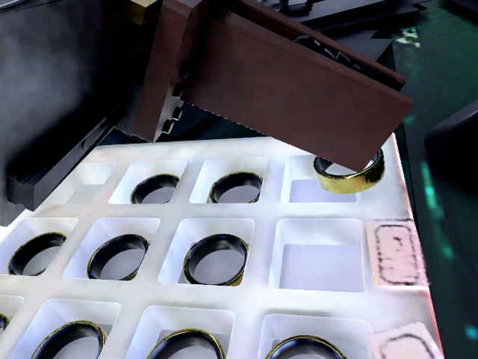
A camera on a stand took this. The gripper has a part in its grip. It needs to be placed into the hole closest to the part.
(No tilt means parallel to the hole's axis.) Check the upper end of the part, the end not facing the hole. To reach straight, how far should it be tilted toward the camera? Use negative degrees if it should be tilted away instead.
3.8°
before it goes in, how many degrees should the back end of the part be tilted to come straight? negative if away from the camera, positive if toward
+3.8°
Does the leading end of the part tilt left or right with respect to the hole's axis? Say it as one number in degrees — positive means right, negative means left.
8.8
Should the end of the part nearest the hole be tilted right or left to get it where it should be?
left
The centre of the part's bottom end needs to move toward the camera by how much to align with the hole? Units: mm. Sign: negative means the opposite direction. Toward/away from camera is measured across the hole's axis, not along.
-4.7
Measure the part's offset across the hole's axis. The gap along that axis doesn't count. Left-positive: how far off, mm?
-10.6 mm
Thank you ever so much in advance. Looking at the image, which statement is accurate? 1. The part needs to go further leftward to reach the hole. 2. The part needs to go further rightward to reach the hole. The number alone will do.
1
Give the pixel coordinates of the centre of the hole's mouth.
(320, 176)
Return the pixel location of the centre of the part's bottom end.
(350, 173)
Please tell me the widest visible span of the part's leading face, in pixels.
69 px
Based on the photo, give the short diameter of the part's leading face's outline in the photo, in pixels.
39 px
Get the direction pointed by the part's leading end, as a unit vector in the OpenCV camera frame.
[0.32, 0.79, 0.53]
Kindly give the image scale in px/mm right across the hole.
2.7
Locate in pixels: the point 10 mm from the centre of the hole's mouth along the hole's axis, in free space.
(319, 155)
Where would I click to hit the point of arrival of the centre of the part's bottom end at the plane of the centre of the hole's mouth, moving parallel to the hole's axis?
(350, 184)
